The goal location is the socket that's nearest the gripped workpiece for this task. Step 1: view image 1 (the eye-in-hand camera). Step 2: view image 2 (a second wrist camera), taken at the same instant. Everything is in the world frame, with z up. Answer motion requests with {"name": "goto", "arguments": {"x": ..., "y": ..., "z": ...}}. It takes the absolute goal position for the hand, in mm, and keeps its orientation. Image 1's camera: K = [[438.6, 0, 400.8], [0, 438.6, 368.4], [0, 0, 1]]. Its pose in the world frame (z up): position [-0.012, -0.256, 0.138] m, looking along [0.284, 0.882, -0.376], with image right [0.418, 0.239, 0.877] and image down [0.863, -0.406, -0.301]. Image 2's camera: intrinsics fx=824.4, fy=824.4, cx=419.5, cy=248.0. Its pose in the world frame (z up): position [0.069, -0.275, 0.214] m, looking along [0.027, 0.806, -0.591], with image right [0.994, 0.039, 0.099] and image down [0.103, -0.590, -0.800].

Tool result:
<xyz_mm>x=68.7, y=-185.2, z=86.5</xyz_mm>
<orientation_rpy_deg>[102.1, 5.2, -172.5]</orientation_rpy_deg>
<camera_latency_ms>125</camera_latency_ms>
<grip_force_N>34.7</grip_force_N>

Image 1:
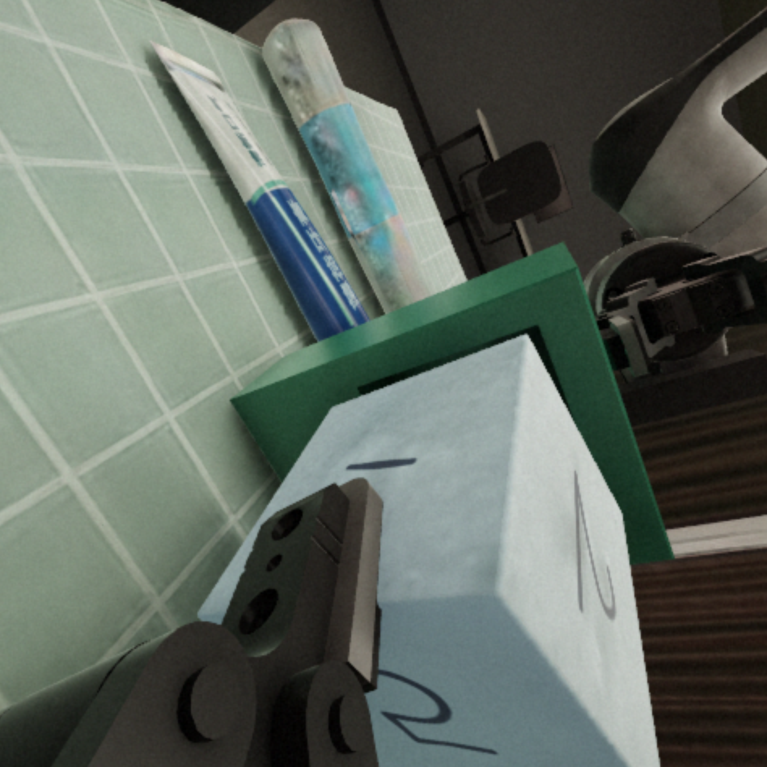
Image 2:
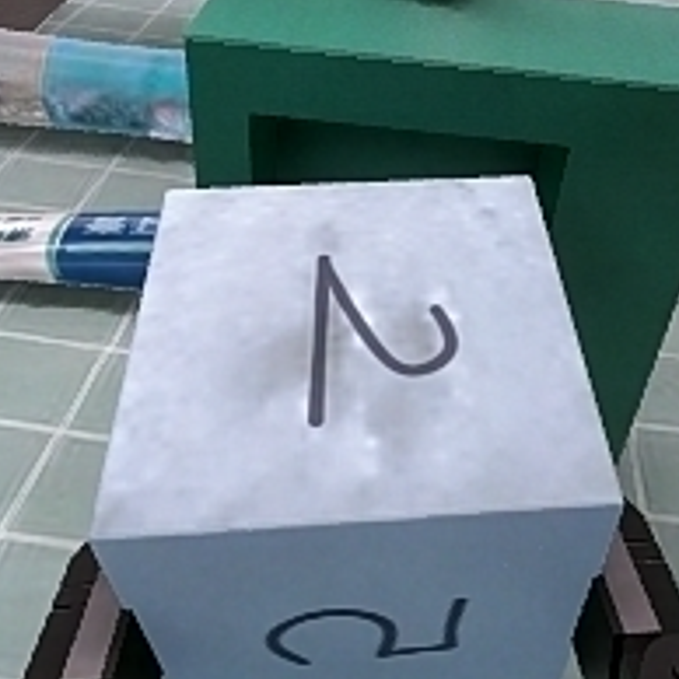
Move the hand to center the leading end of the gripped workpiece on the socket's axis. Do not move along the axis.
{"name": "goto", "arguments": {"x": 76.3, "y": -185.2, "z": 83.2}}
